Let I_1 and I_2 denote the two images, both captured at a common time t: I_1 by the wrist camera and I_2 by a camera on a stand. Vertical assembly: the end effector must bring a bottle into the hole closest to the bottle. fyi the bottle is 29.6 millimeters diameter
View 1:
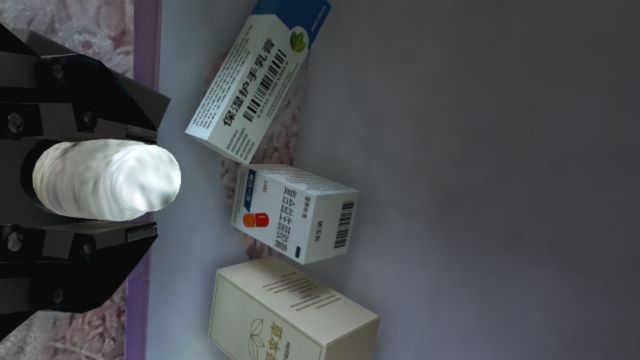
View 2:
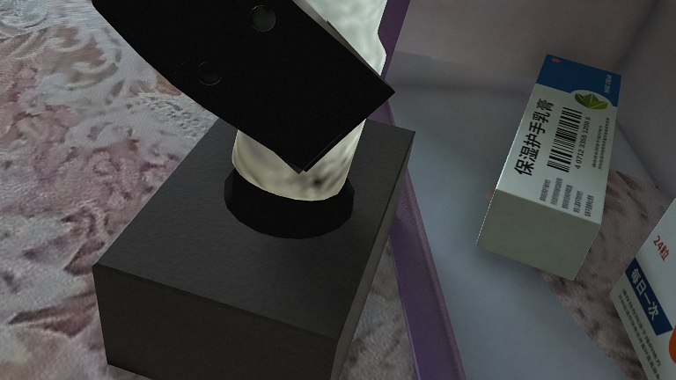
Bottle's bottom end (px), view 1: [71, 178]
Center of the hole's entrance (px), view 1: [72, 174]
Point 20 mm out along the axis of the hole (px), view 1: [87, 187]
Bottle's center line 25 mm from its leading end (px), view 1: [105, 178]
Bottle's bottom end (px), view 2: [285, 177]
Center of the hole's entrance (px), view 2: [290, 192]
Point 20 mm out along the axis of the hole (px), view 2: [296, 130]
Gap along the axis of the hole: 5.5 mm
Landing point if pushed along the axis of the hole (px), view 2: [284, 193]
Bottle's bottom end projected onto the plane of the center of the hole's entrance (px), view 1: [68, 175]
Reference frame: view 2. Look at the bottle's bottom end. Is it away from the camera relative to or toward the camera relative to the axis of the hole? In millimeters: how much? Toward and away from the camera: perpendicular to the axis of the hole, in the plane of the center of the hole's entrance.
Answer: Toward, 0.5 mm
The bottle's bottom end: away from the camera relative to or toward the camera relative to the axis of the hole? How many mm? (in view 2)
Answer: Toward, 0.5 mm
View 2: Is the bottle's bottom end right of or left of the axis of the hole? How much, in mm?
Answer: Left, 1.6 mm
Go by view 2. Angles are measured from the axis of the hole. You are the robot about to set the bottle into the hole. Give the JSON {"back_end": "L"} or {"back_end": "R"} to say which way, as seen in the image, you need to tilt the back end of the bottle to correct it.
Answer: {"back_end": "L"}
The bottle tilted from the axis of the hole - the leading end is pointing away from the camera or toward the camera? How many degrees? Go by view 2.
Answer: Toward, 15°
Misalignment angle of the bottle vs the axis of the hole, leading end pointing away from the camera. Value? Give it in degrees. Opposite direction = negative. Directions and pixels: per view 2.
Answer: -15
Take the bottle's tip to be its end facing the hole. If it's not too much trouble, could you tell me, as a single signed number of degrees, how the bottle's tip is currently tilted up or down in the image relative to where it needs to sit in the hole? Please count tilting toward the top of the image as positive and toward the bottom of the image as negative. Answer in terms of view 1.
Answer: -12°
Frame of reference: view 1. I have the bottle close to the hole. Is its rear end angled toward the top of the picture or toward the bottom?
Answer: Top
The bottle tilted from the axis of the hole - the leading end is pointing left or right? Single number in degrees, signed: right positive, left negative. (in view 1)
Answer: -14
